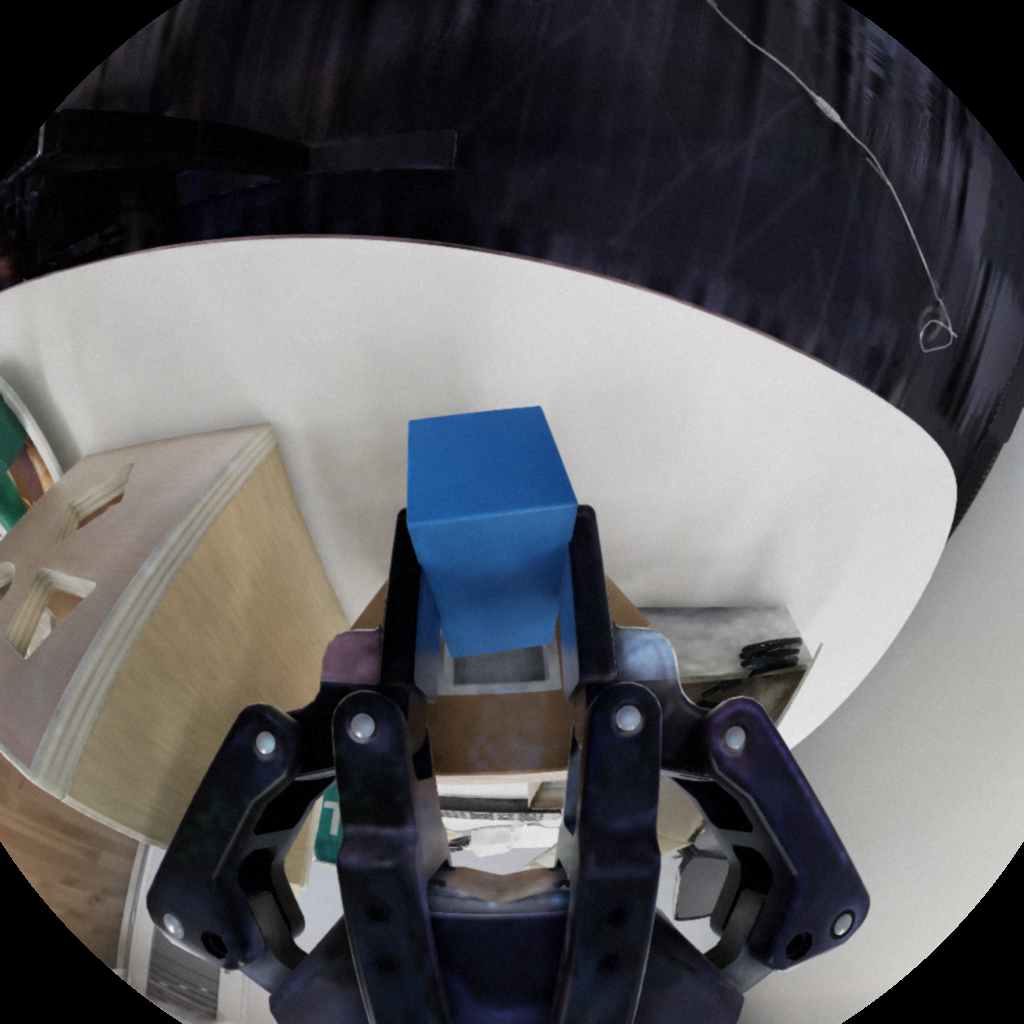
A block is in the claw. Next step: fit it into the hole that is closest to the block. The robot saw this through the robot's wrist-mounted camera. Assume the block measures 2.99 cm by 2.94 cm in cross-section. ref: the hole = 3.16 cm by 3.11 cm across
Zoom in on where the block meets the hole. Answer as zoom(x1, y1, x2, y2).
zoom(330, 420, 650, 740)
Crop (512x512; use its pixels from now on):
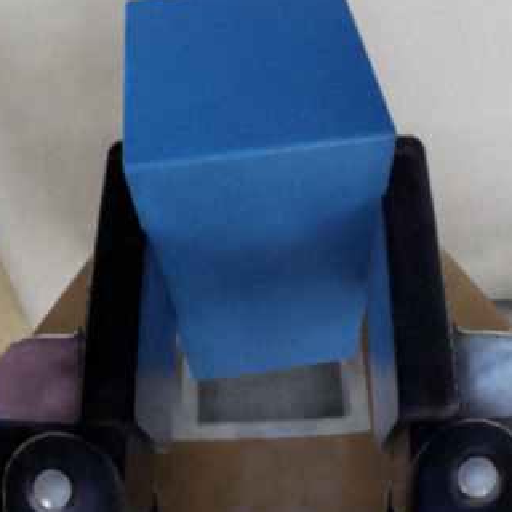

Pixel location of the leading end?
[262, 299]

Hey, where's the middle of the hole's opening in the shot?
[263, 343]

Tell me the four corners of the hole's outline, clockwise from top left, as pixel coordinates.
[186, 276], [337, 269], [352, 416], [181, 423]

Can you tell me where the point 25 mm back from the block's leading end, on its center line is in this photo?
[256, 224]

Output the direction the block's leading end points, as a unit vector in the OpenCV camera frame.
[0.00, 0.66, 0.75]

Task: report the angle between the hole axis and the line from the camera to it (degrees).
24°

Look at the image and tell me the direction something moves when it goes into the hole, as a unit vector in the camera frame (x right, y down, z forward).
[0.02, 0.65, 0.76]

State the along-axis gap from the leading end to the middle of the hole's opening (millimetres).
6.7 mm

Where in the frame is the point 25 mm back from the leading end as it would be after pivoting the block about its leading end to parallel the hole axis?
[253, 225]

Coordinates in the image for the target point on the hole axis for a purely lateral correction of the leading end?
[261, 329]

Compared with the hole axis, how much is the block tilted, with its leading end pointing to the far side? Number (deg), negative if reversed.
0

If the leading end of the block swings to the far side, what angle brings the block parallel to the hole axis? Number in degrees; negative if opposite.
0

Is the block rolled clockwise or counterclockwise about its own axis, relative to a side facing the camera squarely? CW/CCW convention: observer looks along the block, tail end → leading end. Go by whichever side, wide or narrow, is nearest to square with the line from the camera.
Counterclockwise

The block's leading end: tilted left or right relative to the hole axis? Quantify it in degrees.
Left, 1°

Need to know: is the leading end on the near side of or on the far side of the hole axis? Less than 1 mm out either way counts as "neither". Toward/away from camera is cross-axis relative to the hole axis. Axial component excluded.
Far side

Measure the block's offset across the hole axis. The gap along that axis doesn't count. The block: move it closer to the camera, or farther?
Closer

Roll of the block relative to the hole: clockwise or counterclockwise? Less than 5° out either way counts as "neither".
Counterclockwise

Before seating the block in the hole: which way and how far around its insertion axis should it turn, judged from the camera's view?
clockwise 7°

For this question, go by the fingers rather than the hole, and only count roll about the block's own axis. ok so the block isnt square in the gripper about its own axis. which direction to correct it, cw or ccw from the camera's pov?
cw

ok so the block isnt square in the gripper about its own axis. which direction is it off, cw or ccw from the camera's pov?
ccw
